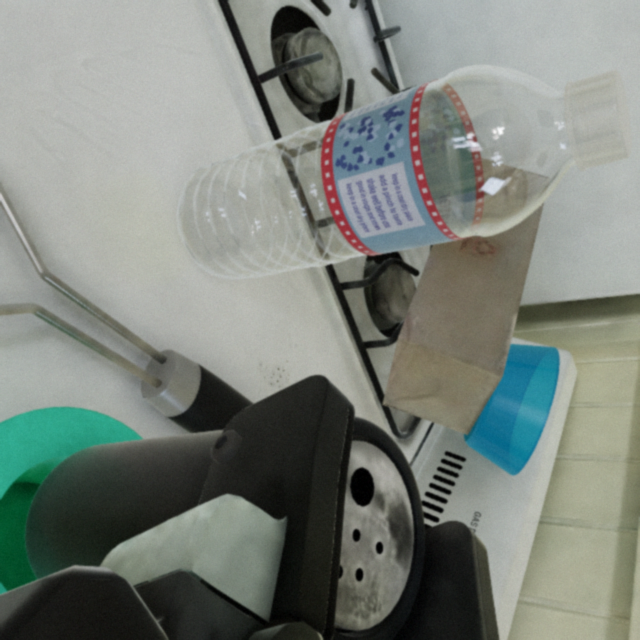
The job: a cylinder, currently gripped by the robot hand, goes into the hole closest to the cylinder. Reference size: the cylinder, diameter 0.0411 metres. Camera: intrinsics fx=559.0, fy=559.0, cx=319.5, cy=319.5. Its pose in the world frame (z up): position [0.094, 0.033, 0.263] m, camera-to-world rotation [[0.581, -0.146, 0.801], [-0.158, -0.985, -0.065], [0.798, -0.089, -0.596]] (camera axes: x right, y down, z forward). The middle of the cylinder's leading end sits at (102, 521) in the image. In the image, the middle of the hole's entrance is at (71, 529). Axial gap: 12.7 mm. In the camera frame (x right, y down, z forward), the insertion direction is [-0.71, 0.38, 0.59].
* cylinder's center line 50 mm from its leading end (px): (210, 525)
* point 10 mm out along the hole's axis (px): (88, 523)
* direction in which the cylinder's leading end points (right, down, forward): [-0.72, 0.22, 0.66]
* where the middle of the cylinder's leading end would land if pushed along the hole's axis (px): (80, 528)
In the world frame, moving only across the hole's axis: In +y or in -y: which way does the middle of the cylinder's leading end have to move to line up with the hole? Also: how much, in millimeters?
+y, 1 mm
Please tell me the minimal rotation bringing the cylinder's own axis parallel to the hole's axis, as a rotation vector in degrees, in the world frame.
[-9, 4, -1]
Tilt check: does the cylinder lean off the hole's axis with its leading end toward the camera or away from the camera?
away
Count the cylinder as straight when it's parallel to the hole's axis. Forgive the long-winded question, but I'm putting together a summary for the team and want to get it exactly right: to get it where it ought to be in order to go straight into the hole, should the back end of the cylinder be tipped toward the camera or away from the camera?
Away
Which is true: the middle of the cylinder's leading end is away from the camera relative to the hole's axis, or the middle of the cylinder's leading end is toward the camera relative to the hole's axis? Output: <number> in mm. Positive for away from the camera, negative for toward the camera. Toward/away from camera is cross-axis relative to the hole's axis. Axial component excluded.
3
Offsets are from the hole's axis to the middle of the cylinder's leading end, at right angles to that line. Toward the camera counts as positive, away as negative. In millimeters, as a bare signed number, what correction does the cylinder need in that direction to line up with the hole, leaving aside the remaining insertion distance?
3
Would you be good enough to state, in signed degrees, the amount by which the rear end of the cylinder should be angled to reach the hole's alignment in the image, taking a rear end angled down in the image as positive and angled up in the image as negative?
-9.7°
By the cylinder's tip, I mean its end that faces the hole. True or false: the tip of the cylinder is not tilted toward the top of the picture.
False
